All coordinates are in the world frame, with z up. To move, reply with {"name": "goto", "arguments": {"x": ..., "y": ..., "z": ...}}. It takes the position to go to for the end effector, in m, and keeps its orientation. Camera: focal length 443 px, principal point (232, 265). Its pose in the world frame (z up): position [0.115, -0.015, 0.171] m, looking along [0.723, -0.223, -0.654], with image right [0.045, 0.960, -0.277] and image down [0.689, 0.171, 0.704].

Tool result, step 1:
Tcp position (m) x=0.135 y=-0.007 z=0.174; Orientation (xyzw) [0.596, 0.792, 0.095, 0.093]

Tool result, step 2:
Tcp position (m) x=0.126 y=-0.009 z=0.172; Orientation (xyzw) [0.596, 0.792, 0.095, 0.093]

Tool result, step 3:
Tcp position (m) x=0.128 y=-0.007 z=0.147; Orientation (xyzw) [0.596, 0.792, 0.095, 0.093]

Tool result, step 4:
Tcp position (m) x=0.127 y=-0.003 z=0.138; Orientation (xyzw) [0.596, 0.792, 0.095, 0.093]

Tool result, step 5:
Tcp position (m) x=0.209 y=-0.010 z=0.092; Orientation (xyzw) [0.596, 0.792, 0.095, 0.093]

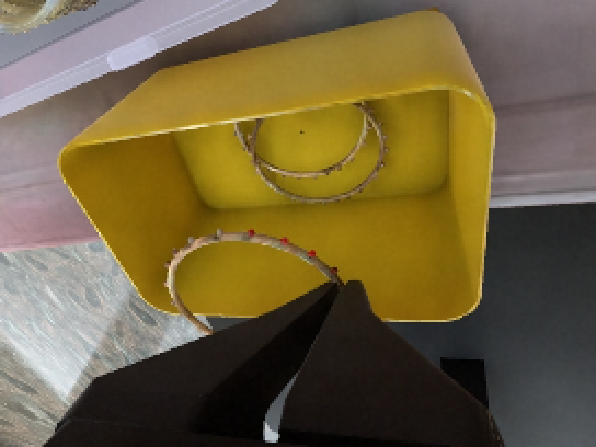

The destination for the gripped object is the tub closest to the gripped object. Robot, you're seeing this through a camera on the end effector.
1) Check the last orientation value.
[0.596, 0.792, 0.095, 0.093]
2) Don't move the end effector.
{"name": "goto", "arguments": {"x": 0.209, "y": -0.010, "z": 0.092}}
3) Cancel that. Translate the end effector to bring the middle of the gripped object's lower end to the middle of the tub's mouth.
{"name": "goto", "arguments": {"x": 0.204, "y": -0.014, "z": 0.070}}
